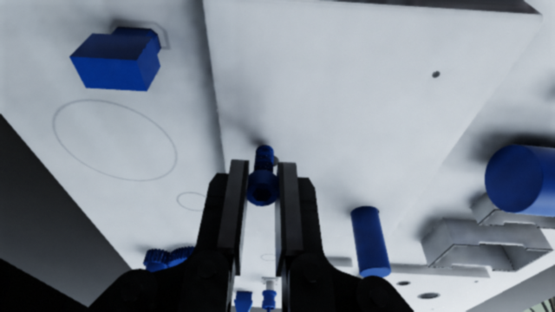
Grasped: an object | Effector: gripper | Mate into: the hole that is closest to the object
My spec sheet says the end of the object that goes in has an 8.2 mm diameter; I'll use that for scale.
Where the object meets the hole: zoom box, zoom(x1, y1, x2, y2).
zoom(220, 110, 330, 220)
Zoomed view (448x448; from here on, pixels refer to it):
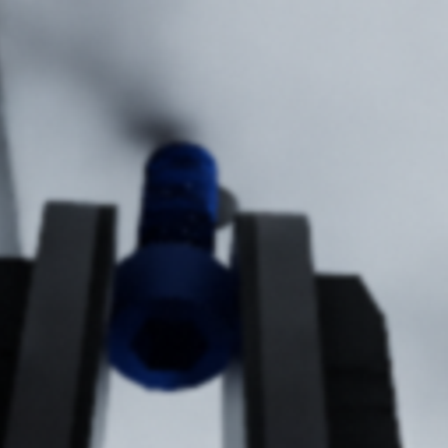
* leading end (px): (181, 170)
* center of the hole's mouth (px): (200, 207)
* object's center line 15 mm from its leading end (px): (174, 257)
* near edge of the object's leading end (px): (183, 140)
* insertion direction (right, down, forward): [0.03, -0.74, 0.67]
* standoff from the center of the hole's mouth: 3 mm
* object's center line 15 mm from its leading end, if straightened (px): (172, 275)
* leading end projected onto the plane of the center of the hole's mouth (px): (182, 151)

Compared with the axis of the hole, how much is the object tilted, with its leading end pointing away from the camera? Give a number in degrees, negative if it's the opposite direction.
+11

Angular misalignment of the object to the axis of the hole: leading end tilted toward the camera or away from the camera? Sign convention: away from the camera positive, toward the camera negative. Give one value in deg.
+11

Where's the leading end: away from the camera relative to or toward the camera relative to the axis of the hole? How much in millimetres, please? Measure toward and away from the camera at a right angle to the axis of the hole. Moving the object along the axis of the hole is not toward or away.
10 mm toward

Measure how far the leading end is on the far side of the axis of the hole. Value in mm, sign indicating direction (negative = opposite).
-10

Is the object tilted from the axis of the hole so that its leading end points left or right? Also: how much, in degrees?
1° left
